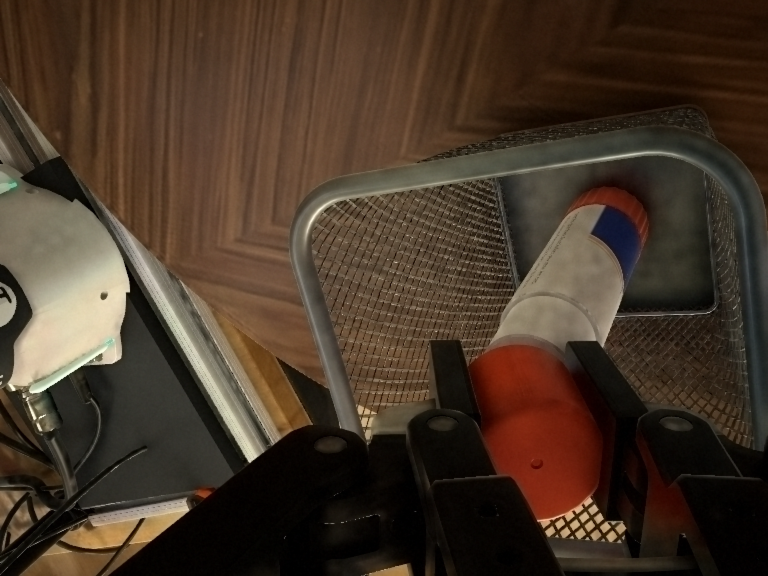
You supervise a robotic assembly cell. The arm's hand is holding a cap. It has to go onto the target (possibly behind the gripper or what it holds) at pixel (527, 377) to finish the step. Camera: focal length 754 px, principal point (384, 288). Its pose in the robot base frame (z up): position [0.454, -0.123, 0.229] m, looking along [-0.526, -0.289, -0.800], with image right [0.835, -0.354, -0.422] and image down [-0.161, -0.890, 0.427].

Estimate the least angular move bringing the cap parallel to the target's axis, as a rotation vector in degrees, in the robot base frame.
[0, -26, 0]
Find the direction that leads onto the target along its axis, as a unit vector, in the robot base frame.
[0.00, 0.00, -1.00]
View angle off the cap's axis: 28 degrees
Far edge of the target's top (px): (509, 412)
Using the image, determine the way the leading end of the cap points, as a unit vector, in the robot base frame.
[-0.45, 0.01, -0.90]
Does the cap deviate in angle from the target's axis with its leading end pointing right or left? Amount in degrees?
Left, 20 degrees
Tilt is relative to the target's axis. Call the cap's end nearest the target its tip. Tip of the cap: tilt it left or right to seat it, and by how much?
Right by 20°
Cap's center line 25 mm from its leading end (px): (536, 461)
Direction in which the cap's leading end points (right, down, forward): [0.00, -0.32, 0.95]
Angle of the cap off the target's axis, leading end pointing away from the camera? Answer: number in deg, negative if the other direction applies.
17
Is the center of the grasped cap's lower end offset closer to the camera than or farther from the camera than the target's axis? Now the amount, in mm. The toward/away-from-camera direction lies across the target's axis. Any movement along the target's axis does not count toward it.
Closer, 1 mm
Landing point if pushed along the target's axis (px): (527, 375)
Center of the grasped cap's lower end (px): (514, 400)
